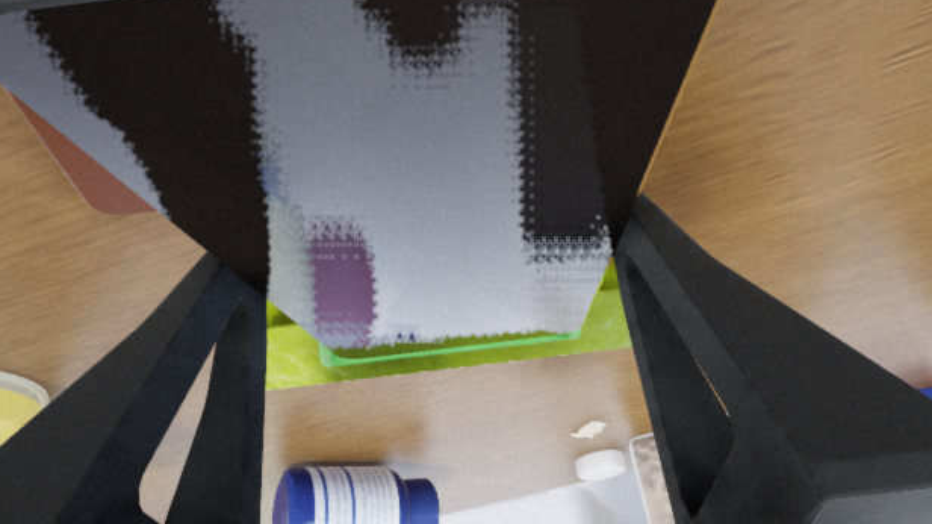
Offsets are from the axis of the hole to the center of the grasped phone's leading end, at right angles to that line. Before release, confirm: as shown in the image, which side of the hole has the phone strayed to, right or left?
Right
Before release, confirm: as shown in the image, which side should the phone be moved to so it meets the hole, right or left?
Left
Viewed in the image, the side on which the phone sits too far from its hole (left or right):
Right
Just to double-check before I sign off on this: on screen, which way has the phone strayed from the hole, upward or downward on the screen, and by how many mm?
Upward, 1 mm
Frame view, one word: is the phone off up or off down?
up
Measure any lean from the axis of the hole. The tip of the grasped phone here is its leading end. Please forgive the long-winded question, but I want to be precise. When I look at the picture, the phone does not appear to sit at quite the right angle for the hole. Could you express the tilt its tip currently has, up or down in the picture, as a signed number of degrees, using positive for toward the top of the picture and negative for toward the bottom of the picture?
-15°
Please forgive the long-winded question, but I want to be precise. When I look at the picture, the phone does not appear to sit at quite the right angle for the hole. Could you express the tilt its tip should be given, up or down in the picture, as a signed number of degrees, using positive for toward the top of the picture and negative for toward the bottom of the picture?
+15°
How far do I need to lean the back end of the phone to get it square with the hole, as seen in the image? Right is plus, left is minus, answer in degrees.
9°
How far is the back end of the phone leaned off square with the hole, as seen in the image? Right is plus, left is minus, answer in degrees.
-9°
